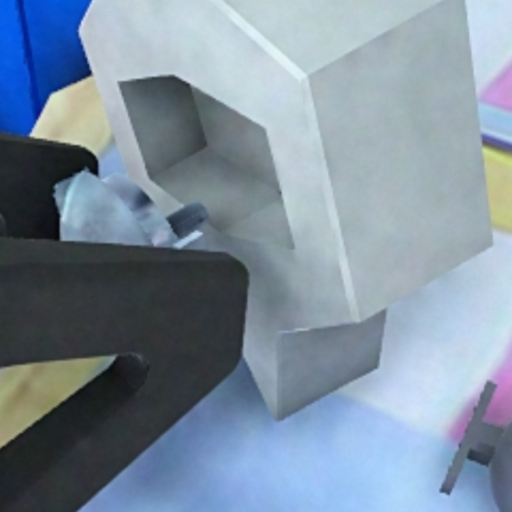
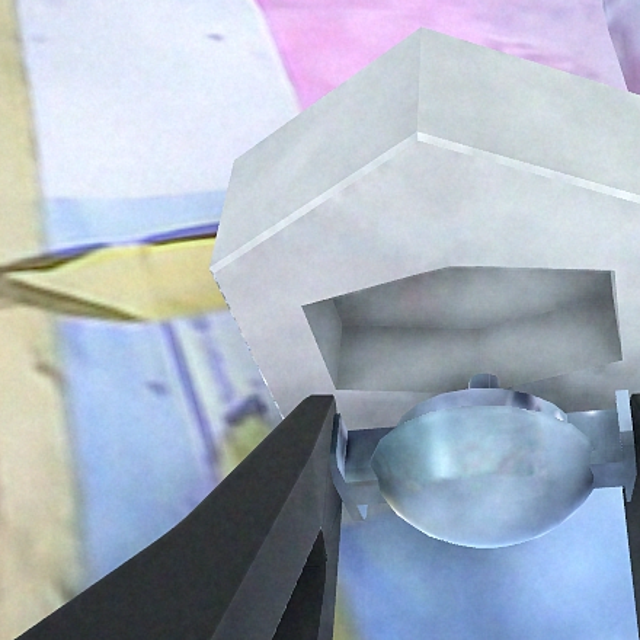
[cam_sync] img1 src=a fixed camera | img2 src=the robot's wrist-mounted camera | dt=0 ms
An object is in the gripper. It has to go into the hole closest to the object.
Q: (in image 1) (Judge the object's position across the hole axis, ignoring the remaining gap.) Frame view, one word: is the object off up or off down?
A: down

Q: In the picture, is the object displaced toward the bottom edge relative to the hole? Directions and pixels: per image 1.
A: Yes

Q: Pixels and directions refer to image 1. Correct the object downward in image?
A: No

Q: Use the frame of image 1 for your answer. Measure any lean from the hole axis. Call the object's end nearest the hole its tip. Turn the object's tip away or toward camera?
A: away

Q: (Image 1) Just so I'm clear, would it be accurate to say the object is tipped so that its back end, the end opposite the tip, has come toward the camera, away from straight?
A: No

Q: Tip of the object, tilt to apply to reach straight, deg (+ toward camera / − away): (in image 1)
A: -2.4°

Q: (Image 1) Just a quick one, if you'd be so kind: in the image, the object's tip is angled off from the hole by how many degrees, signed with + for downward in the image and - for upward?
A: -2.0°

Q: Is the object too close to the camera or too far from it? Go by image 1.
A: Too far

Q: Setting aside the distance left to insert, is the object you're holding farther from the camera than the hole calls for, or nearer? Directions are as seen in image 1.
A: Farther
